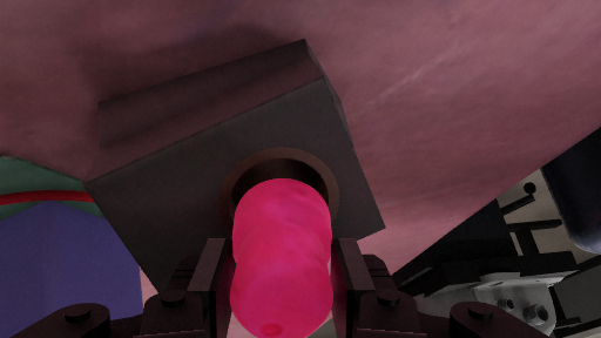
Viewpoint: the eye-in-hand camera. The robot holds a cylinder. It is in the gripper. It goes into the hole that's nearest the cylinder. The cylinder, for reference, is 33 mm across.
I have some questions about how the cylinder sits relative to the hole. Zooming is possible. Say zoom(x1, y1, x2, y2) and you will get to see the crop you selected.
zoom(160, 88, 410, 338)
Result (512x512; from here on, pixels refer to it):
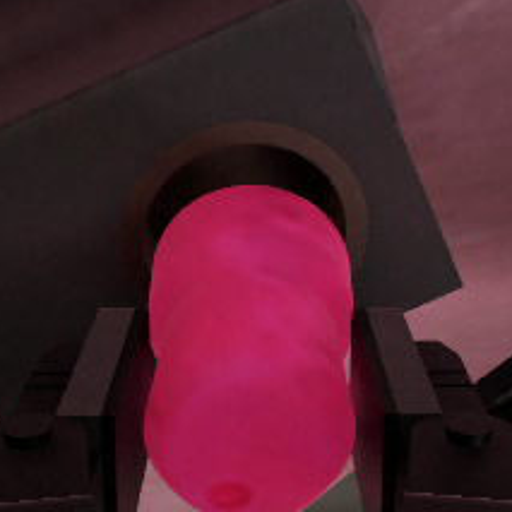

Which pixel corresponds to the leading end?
(251, 267)

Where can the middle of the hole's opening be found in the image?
(245, 236)

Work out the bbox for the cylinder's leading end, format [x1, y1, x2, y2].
[155, 181, 347, 348]

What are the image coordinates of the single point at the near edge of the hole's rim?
(225, 145)

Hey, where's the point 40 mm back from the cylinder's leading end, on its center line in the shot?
(249, 414)

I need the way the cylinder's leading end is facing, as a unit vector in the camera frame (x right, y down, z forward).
[-0.03, -0.42, 0.91]

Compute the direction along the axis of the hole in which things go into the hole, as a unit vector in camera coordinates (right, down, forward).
[-0.14, -0.42, 0.90]

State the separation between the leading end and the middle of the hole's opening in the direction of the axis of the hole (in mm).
8 mm

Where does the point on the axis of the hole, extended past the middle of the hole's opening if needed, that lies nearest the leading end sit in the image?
(250, 258)

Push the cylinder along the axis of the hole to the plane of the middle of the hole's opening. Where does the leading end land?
(246, 245)

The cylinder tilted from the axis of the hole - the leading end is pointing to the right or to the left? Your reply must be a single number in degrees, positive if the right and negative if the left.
6.5

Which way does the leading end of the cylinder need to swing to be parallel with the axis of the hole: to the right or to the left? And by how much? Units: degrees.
Left, 6.5°

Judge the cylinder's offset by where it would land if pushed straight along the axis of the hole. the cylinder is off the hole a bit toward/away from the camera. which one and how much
away, 2 mm

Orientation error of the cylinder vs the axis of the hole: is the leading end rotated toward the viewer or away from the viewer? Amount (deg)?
Away, 1.5°
